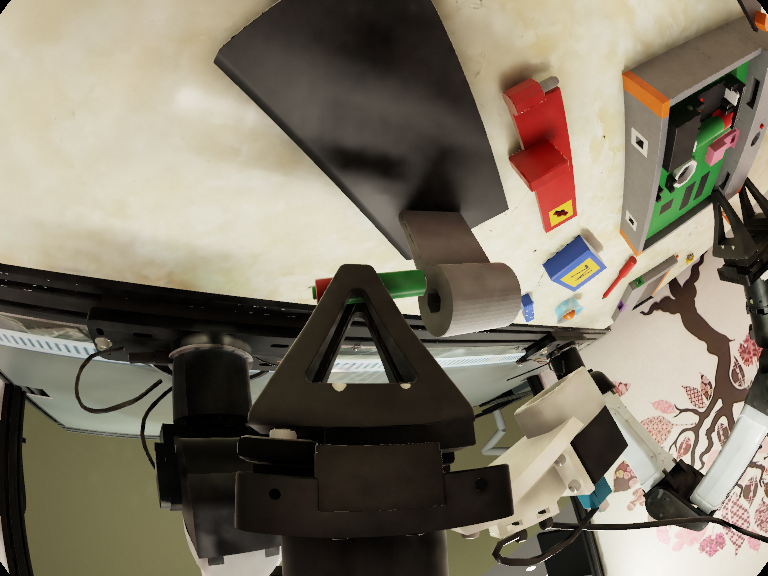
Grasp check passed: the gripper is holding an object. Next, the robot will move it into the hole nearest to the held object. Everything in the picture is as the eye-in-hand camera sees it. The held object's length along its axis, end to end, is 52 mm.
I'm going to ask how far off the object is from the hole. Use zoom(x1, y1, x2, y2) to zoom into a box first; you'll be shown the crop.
zoom(340, 220, 470, 350)
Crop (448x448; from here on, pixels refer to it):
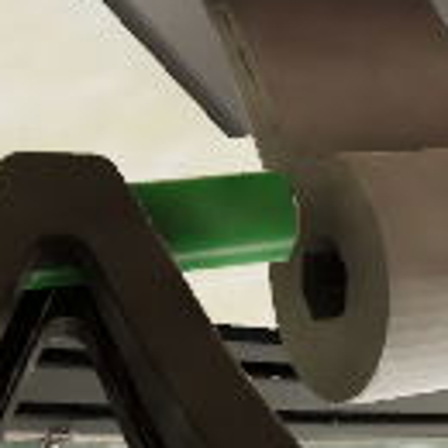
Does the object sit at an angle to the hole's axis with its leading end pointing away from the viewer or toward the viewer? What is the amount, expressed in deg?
toward, 6°
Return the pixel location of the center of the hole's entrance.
(323, 280)
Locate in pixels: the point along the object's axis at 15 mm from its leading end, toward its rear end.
(179, 224)
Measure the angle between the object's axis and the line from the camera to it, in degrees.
69°
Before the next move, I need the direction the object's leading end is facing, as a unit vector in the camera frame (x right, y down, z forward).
[0.97, -0.10, 0.24]
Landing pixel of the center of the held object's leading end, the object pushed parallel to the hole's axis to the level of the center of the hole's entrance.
(317, 212)
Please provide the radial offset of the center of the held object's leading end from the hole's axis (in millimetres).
9.6 mm
